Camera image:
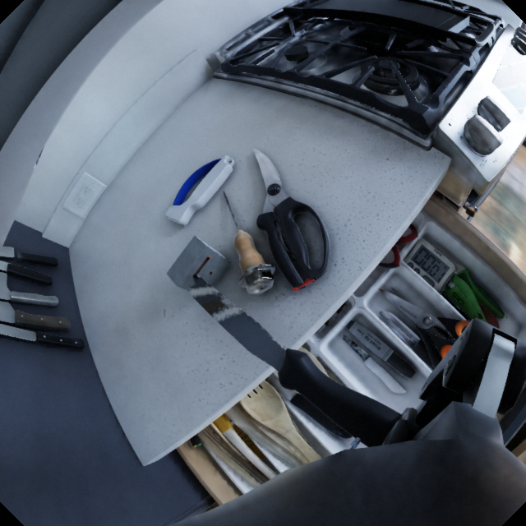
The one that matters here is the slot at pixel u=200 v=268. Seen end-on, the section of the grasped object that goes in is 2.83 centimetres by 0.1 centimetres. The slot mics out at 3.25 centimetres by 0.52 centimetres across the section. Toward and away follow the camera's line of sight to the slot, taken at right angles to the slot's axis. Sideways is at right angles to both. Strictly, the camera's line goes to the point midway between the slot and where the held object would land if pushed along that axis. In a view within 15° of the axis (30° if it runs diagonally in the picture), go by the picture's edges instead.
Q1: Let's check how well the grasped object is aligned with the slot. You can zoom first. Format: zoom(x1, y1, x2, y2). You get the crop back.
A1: zoom(120, 240, 260, 380)
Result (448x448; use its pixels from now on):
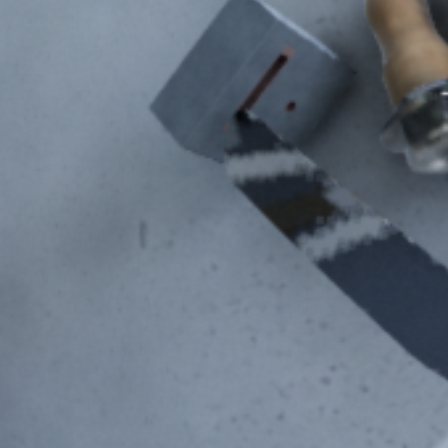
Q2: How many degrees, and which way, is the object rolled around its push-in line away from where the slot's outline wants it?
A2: 25° counterclockwise.
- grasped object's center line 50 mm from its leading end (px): (300, 201)
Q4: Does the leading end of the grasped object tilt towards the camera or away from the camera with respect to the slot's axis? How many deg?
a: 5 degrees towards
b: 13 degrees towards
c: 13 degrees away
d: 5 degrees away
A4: c
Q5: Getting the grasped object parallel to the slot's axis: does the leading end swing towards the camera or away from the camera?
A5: towards
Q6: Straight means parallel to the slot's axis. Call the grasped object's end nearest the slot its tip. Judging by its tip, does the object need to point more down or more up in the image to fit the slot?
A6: up
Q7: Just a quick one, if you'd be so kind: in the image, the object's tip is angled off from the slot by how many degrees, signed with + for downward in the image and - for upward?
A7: +3°
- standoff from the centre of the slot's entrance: 7.6 mm
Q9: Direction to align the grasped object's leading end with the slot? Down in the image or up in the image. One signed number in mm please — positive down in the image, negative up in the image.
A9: -19.9
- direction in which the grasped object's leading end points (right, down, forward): [-0.67, -0.36, 0.65]
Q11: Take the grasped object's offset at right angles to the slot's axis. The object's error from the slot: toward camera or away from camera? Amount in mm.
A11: Toward camera, 3.8 mm.
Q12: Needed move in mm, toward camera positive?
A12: -3.8 mm
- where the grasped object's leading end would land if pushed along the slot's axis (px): (215, 123)
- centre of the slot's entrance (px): (258, 89)
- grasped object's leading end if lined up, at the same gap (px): (270, 101)
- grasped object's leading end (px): (226, 135)
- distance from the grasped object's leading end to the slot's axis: 20.3 mm
